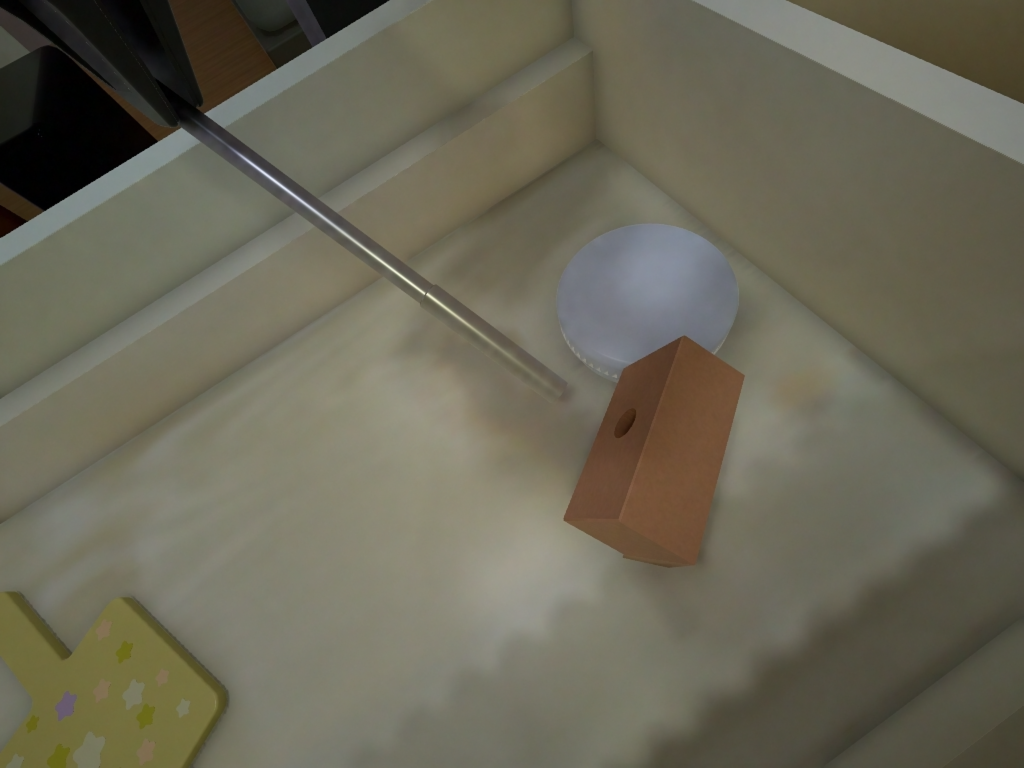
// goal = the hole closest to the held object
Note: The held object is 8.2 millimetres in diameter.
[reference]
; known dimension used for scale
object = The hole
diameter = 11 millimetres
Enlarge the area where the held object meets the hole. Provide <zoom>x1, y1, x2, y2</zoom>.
<zoom>410, 330, 670, 590</zoom>
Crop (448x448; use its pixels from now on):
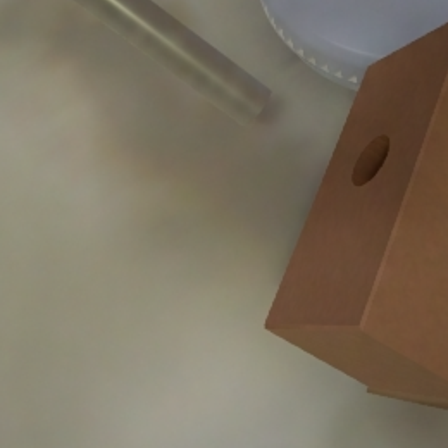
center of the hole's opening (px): (370, 160)
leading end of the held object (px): (257, 108)
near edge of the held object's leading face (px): (261, 110)
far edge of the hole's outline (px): (360, 154)
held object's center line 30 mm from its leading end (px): (122, 8)
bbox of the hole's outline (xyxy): [352, 135, 389, 186]
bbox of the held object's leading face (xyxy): [243, 89, 271, 126]
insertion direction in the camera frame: [0.85, 0.51, 0.15]
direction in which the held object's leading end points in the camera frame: [0.80, 0.59, 0.10]
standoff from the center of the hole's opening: 24 mm
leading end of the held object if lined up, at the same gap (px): (262, 94)
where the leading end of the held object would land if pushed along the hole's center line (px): (366, 175)

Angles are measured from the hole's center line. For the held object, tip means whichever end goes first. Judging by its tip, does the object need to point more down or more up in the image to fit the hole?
up

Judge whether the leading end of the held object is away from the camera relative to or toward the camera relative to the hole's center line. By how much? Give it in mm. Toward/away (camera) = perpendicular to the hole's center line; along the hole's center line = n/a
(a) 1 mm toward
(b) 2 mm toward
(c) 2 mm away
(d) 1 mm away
b

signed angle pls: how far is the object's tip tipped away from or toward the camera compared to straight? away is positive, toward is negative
-3°

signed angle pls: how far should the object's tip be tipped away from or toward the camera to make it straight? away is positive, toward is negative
+3°
